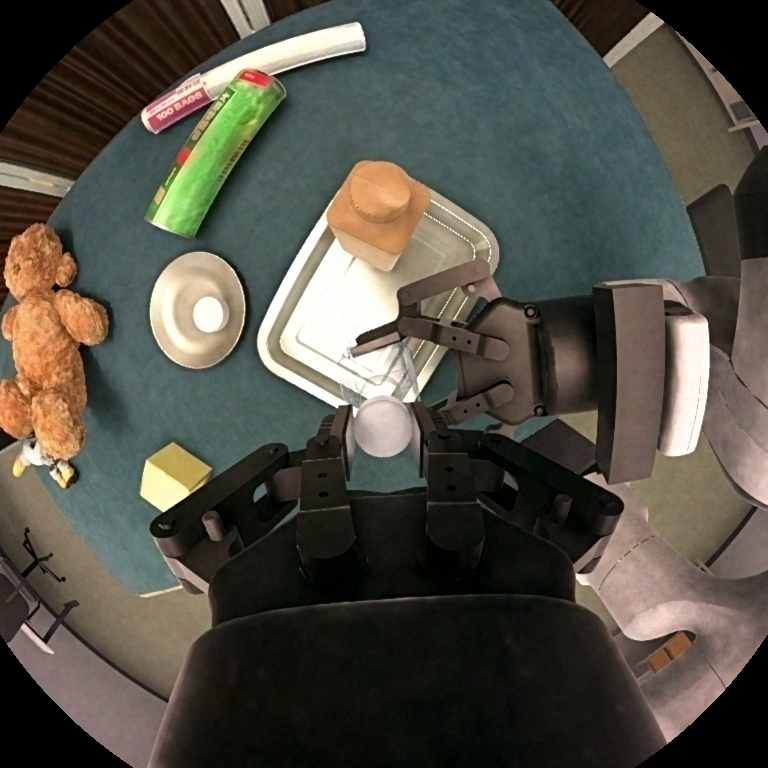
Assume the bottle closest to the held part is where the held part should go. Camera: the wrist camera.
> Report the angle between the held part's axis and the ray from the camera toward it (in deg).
14

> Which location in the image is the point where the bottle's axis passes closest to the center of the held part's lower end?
(382, 407)

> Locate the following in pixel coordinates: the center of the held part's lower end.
(382, 422)

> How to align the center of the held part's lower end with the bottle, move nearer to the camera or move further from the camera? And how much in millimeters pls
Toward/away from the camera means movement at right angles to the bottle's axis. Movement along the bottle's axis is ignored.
8.2 mm nearer

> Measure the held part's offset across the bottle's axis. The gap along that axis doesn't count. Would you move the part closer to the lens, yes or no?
Yes

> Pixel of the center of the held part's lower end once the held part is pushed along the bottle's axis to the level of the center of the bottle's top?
(381, 406)

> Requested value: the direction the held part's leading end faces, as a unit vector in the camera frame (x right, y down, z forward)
[-0.03, -0.12, 0.99]

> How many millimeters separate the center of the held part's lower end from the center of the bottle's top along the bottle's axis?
25.7 mm

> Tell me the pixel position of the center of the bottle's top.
(380, 393)

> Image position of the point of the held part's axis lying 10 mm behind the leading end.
(383, 427)

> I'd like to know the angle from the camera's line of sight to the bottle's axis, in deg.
17

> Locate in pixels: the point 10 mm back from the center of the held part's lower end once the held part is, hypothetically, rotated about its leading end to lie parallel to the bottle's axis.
(383, 429)

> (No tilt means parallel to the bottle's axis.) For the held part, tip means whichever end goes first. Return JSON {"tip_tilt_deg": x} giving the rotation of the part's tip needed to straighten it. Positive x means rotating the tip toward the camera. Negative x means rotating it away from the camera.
{"tip_tilt_deg": 8}

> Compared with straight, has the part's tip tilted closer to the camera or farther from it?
Farther from the camera.
